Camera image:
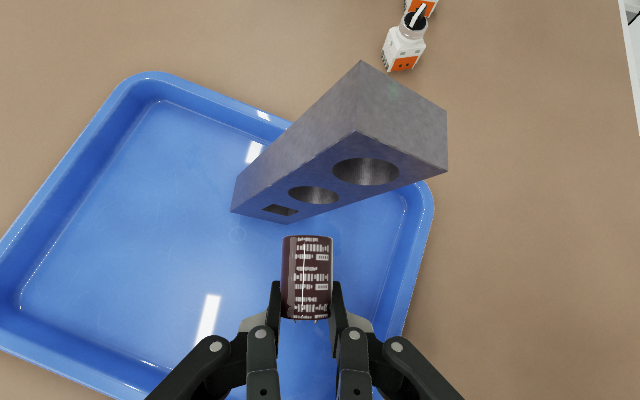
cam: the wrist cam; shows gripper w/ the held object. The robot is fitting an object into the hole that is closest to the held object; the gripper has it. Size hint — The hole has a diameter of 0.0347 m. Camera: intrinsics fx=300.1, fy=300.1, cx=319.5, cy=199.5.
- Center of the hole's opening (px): (313, 195)
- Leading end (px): (307, 237)
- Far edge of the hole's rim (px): (312, 203)
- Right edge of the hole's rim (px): (339, 198)
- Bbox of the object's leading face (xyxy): [282, 234, 332, 239]
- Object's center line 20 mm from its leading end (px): (306, 272)
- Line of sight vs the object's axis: 85°
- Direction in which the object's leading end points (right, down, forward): [0.02, -0.98, 0.22]
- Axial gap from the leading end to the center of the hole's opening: 30.7 mm
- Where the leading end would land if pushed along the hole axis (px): (313, 189)
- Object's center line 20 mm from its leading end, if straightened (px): (303, 271)
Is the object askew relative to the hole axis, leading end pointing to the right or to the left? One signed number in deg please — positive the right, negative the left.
-5
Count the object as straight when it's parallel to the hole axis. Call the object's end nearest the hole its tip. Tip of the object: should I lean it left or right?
Right.
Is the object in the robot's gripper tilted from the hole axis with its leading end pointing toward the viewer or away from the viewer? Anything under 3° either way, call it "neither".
Toward
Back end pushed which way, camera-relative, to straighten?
Toward the camera.
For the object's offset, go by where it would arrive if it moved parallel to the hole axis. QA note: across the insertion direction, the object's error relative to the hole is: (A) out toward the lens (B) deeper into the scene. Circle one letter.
A
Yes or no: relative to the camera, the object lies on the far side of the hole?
No
